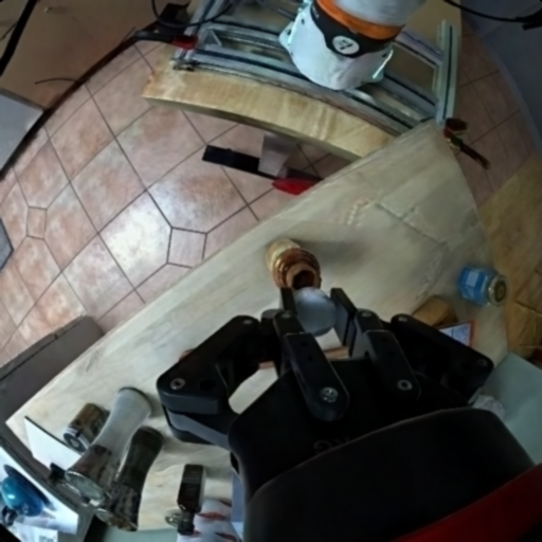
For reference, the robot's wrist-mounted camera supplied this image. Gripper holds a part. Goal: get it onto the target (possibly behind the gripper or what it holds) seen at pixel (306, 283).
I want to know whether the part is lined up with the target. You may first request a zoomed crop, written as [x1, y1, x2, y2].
[240, 240, 350, 350]
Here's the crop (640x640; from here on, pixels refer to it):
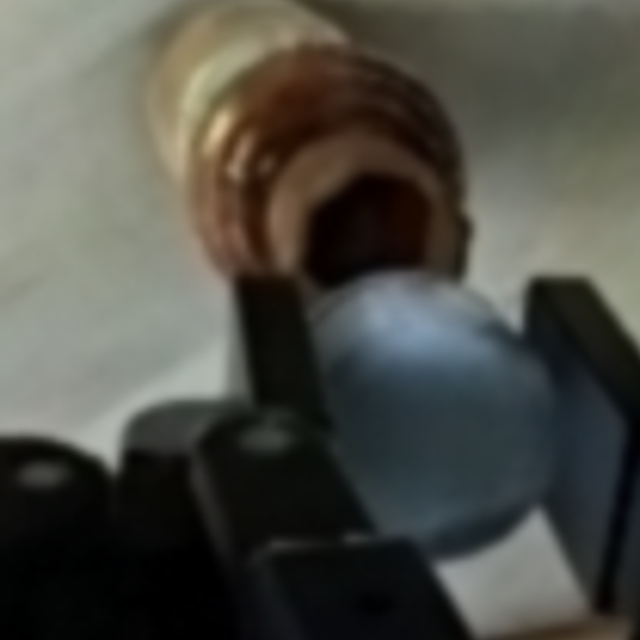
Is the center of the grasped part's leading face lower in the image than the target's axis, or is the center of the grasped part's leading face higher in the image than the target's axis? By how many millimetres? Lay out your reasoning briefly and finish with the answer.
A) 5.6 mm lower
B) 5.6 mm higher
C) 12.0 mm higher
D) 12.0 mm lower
Leading end at (401, 397), target at (382, 251)
Gap along the axis ≈ 21.5 mm
Pushed straight on, it lands at (366, 342)
Its miss has a component of 90.6 px down in the image
Scale that way ≈ 7.57 px/mm
Offset = 90.6 / 7.57 = 12.0 mm
So: D
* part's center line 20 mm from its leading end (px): (436, 442)
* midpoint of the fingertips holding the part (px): (405, 355)
